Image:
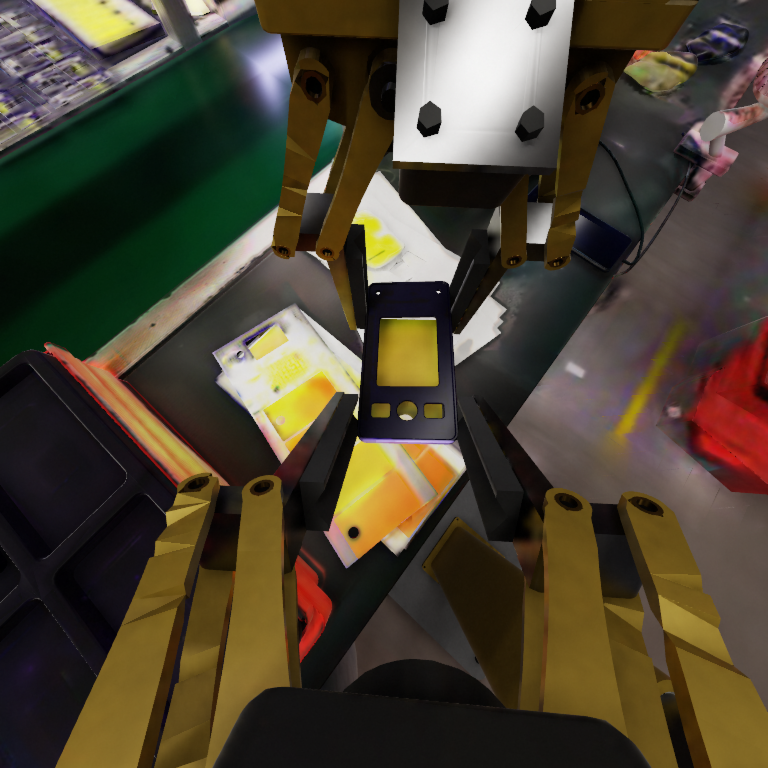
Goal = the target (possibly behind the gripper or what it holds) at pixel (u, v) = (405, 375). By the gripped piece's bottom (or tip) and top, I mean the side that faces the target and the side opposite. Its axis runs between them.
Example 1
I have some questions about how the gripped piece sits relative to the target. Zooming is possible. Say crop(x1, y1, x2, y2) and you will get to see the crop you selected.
crop(250, 180, 530, 460)
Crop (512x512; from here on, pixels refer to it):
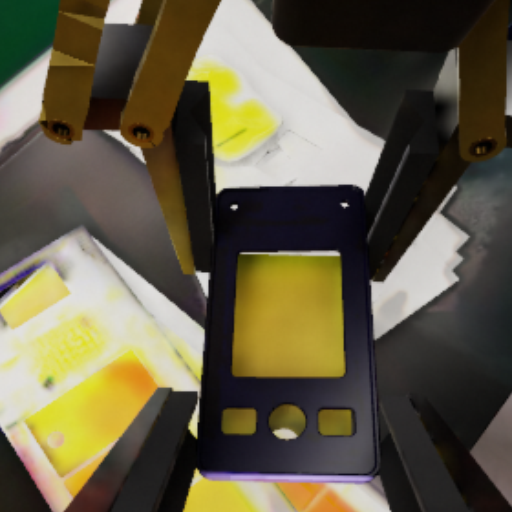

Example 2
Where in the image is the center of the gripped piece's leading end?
(288,323)

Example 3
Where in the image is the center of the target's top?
(284,358)

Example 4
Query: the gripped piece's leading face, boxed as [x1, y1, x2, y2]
[196, 195, 379, 485]

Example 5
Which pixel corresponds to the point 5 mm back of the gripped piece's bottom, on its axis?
(288,316)

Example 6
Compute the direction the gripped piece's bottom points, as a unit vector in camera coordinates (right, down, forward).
[0.07, 0.38, 0.92]

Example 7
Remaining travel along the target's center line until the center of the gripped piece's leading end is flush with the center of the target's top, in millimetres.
11.6 mm

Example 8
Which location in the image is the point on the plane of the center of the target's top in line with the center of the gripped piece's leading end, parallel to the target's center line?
(285,336)

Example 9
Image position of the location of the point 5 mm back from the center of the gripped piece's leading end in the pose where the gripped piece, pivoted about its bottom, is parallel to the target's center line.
(289,317)

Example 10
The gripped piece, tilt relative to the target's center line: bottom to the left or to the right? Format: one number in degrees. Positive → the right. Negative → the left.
6

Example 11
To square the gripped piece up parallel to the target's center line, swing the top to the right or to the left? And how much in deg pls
right, 6°

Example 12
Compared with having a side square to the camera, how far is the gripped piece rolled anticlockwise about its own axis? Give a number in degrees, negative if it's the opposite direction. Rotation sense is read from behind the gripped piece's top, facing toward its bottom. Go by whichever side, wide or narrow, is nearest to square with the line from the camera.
1

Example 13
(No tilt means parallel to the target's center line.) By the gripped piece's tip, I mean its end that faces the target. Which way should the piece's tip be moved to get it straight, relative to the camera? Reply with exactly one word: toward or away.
away

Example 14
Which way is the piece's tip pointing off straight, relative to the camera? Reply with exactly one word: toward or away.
toward

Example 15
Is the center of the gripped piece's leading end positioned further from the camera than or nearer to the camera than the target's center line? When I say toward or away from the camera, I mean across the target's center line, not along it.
further

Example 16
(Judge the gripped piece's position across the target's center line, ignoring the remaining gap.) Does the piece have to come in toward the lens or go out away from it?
in
